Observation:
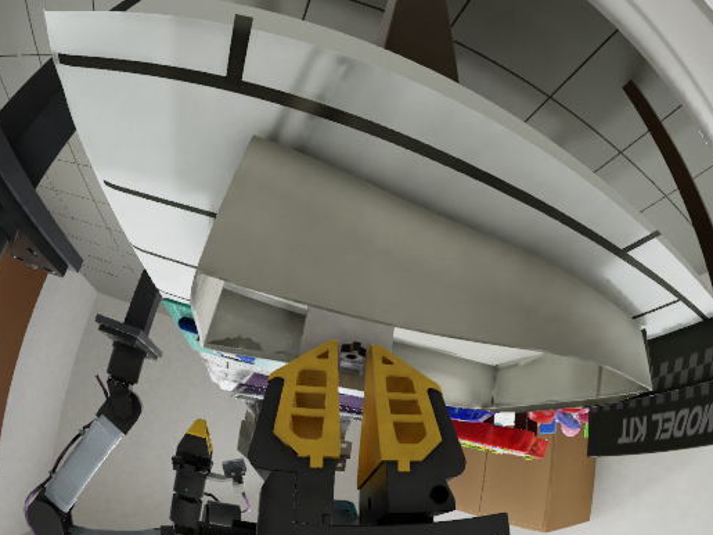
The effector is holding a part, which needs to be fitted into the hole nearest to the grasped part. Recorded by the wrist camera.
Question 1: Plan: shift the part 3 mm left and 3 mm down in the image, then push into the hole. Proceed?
Not yet. That move goes the wrong way. Move the part 3 mm right and 3 mm down in the image. Then slide it straight in.

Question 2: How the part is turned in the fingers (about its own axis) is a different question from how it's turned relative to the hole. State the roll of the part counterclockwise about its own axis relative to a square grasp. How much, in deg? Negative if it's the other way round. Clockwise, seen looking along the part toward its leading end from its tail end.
-7
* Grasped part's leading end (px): [347, 358]
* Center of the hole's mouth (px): [352, 368]
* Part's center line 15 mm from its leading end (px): [353, 351]
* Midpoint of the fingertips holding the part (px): [352, 350]
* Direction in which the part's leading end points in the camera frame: [-0.18, 0.40, 0.90]
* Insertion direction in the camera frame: [-0.17, 0.39, 0.90]
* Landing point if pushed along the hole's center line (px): [345, 361]
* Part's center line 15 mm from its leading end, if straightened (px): [353, 351]
